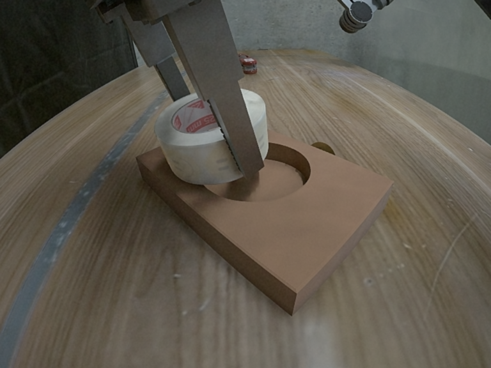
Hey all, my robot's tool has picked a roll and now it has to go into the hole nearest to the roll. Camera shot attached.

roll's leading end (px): (217, 149)
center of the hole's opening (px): (254, 166)
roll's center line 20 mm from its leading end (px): (211, 124)
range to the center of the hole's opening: 16.2 cm
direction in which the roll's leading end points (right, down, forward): [0.13, 0.68, 0.72]
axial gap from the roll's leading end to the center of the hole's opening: 7.8 mm
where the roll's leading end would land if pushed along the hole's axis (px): (219, 159)

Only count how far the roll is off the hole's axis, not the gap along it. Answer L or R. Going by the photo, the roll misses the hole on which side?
L

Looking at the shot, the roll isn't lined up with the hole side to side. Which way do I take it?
Right

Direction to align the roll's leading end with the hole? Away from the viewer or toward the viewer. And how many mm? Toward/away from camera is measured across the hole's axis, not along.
12.1 mm toward

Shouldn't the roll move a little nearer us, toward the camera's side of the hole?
Yes

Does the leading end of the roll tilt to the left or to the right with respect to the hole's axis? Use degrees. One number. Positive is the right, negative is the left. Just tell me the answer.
6

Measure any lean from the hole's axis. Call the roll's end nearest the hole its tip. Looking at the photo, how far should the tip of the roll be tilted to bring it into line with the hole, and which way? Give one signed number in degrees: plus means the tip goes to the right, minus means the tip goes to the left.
-6°

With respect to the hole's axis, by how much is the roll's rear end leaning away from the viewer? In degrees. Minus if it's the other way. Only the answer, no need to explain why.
-11

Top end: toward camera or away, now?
toward
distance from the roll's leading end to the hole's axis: 25.8 mm
